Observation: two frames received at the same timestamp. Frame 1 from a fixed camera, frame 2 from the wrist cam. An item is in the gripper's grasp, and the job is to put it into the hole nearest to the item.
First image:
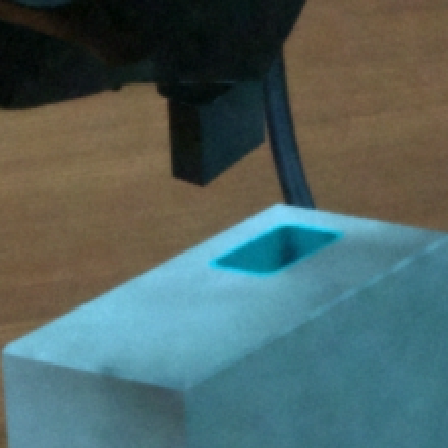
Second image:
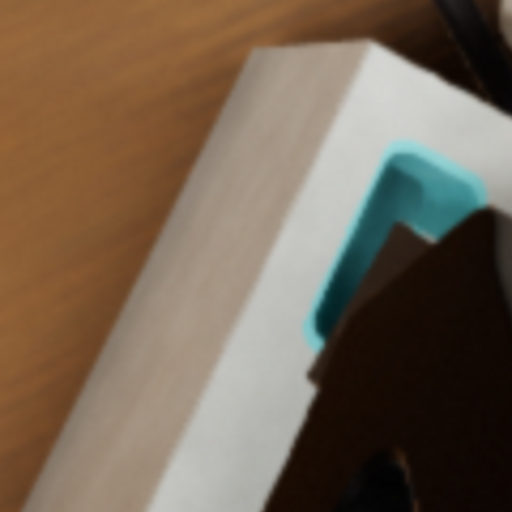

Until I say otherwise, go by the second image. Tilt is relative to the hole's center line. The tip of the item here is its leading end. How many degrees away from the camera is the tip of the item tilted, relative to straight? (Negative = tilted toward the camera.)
-5°
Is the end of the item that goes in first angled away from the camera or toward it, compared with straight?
toward
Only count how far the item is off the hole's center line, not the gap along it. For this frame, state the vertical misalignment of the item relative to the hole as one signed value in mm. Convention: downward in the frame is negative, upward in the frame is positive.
-3.7 mm
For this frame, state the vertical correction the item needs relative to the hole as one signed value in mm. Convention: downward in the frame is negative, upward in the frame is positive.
+3.7 mm
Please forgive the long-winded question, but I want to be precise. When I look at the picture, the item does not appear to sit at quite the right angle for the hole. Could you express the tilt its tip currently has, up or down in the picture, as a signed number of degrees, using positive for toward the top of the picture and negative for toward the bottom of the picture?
+11°
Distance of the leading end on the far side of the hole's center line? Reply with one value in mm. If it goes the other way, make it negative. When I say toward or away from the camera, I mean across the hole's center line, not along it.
-4.9
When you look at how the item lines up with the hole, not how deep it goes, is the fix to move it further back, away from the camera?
Yes
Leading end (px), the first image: [218, 158]
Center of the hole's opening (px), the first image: [276, 249]
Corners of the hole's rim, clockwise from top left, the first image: [209, 263], [283, 224], [343, 234], [269, 274]
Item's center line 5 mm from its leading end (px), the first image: [216, 119]
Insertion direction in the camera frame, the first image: [0.07, 0.92, 0.39]
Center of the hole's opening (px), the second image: [397, 260]
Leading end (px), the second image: [377, 311]
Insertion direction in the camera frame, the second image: [-0.40, 0.10, 0.91]
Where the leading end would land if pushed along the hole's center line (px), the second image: [322, 295]
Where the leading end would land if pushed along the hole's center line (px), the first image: [224, 255]
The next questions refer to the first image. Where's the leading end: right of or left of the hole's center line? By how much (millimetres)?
Left, 6.0 mm
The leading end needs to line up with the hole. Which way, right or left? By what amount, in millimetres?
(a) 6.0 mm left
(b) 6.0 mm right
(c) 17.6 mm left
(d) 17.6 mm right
b
